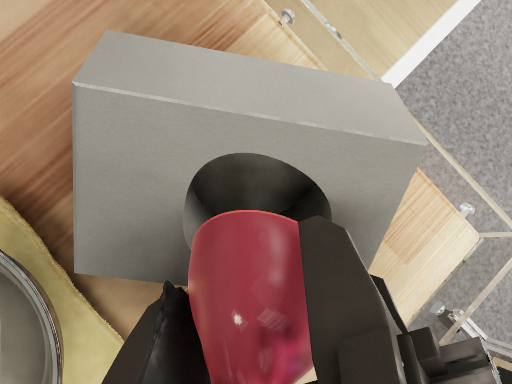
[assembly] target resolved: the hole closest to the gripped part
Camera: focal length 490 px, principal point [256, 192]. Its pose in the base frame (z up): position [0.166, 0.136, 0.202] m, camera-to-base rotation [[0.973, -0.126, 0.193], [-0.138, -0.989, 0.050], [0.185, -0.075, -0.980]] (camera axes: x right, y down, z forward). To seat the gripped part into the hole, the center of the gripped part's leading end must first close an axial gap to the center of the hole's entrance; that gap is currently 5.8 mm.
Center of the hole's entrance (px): [253, 218]
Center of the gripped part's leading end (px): [255, 258]
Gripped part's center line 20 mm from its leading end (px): [257, 319]
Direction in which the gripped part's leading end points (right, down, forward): [-0.03, -0.71, 0.70]
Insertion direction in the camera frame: [-0.03, -0.59, 0.81]
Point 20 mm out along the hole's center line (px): [255, 268]
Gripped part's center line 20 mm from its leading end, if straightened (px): [257, 312]
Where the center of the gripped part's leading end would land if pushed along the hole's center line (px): [254, 245]
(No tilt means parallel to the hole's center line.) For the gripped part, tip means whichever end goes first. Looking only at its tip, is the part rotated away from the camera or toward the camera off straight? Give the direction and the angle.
Toward the camera, 9°
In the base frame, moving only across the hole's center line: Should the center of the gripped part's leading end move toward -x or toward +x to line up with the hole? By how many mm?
0.5 mm -x
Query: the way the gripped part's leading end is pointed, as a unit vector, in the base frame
[0.20, 0.74, -0.64]
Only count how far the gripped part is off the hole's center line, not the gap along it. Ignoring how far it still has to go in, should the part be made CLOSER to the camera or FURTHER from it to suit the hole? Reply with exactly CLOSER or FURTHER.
CLOSER
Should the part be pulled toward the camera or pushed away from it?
pulled
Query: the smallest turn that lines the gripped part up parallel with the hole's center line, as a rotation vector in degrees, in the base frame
[-9, 1, -1]
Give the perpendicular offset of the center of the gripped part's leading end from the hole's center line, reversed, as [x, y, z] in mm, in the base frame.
[-0.5, 7.9, 6.5]
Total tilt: 9 degrees
